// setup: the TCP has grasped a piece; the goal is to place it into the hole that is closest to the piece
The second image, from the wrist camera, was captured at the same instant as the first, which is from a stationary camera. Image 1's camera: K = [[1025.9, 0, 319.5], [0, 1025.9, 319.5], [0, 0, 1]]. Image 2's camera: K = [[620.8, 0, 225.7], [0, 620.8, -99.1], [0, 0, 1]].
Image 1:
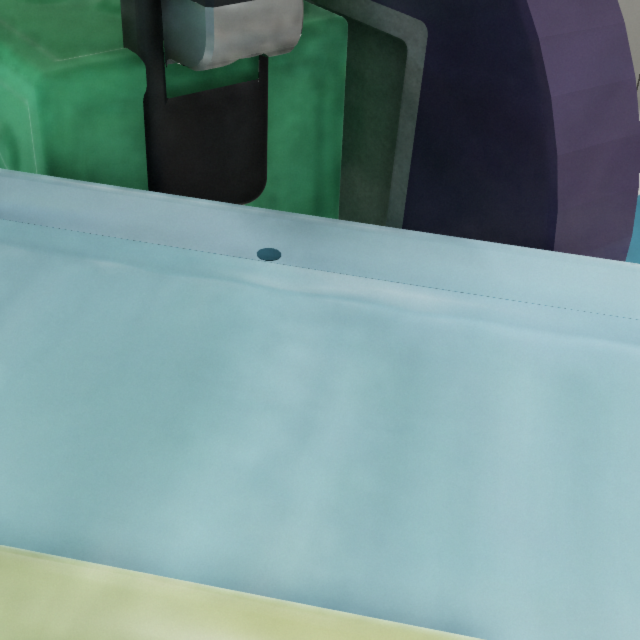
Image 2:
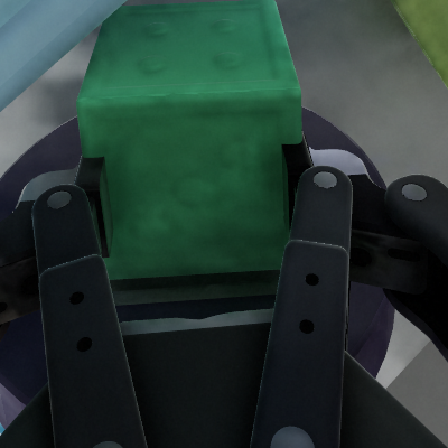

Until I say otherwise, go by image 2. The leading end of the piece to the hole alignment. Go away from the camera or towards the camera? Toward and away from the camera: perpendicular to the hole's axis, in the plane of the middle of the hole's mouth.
away

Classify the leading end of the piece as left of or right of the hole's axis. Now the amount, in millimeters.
5 mm right

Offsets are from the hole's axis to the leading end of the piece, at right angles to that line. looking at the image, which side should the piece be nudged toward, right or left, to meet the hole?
left

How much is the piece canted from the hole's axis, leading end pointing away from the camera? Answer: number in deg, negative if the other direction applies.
-3
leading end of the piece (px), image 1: (259, 119)
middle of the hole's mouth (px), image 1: (294, 143)
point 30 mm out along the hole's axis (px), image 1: (159, 173)
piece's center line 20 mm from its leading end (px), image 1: (168, 141)
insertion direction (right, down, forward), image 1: [0.79, -0.27, 0.55]
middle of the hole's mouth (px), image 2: (183, 205)
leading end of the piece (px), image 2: (200, 202)
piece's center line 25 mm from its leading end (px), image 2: (197, 131)
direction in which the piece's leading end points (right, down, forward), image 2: [0.03, 0.96, 0.26]
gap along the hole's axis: 5 mm
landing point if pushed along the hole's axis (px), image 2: (201, 214)
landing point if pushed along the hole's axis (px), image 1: (278, 115)

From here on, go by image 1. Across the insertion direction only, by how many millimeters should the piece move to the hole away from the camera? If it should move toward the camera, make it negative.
-3 mm
